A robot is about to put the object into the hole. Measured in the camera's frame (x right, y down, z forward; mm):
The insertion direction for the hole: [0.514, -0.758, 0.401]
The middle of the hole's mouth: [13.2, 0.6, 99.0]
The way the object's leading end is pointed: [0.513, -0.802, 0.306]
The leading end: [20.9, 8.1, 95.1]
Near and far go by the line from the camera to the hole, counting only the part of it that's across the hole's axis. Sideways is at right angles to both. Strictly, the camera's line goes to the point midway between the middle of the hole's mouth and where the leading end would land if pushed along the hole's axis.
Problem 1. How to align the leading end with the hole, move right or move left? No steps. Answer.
left
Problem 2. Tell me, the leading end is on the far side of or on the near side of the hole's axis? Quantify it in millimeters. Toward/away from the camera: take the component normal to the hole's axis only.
near side, 0.9 mm
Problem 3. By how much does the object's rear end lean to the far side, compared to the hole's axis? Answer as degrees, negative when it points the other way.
6.0
